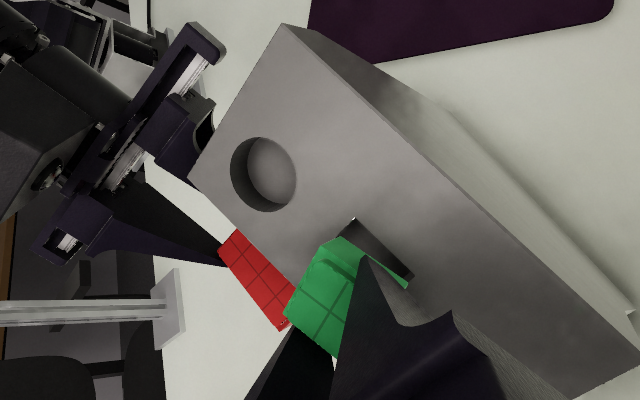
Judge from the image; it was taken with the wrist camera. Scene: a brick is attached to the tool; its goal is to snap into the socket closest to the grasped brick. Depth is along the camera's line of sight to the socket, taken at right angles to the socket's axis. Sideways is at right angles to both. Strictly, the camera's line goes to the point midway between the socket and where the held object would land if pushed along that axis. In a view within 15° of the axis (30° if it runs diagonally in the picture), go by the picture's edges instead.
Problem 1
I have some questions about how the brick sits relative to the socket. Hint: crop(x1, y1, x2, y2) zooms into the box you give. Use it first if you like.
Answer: crop(240, 100, 460, 320)
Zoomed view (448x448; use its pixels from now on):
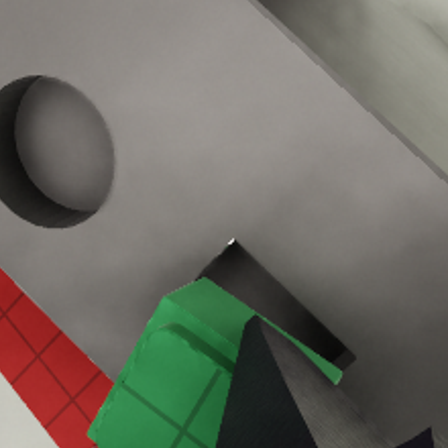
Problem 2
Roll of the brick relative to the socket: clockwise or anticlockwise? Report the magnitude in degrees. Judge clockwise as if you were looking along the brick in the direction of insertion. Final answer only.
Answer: Anticlockwise, 14°
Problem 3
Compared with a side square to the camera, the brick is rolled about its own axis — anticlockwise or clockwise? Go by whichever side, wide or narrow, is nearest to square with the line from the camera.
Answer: Anticlockwise
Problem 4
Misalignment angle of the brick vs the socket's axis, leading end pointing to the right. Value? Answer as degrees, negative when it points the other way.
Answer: +6
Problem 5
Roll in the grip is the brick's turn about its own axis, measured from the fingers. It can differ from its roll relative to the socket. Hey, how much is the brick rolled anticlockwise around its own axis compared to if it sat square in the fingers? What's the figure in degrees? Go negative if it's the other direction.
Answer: +16
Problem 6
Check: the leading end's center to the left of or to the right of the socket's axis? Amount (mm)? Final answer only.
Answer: Right, 3.0 mm
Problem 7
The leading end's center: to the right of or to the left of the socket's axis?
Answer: Right
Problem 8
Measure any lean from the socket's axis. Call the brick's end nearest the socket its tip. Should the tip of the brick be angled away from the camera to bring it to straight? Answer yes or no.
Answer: no
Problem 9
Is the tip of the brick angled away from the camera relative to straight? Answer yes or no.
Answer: yes
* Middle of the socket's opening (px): x=241, y=347
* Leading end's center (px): x=231, y=388
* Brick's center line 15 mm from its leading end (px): x=203, y=413
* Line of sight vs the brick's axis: 26°
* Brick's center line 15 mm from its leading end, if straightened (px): x=203, y=427
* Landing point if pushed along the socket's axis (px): x=253, y=356
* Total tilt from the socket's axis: 10°
